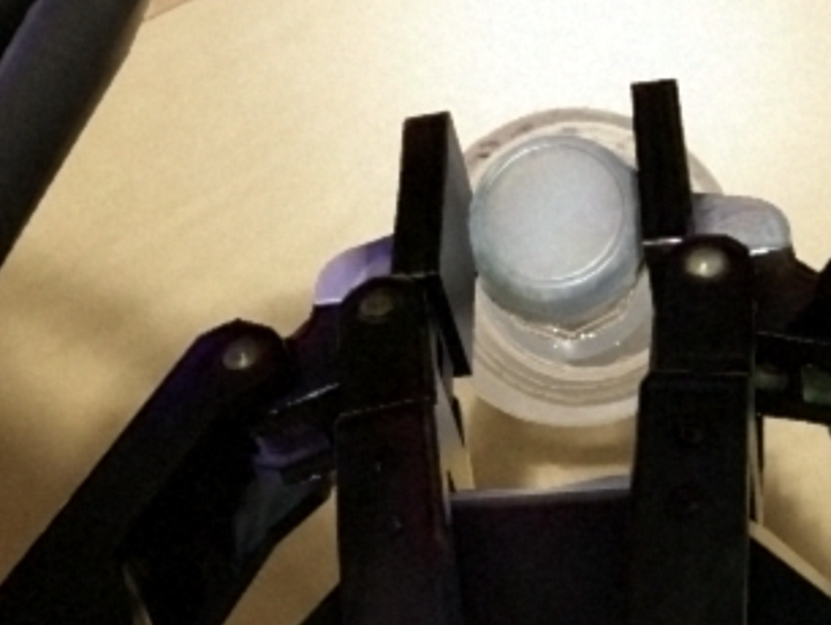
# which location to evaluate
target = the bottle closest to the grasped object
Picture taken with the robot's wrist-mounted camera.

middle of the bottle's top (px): (564, 268)
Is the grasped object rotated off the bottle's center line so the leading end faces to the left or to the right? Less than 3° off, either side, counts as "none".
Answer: right
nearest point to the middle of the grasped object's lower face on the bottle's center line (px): (563, 269)
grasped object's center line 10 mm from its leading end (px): (552, 216)
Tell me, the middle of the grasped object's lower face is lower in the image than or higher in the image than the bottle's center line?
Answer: higher
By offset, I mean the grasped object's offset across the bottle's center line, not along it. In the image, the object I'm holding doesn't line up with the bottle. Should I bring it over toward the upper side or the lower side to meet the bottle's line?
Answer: lower
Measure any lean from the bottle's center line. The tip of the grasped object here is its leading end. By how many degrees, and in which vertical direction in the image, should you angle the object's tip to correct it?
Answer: 15° up
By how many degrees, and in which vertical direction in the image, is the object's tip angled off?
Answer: 15° down
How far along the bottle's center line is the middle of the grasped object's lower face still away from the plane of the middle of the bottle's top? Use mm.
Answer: Can't tell exactly when looking along the axis: probably 0 to 20 mm. A look from the side would help.
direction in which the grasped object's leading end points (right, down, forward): [0.23, 0.25, 0.94]
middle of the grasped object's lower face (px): (560, 234)
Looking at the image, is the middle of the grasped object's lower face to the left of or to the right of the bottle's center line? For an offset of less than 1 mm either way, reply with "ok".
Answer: ok
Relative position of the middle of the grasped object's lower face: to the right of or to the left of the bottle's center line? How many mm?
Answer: left, 0.4 mm
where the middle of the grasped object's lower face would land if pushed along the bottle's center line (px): (562, 235)
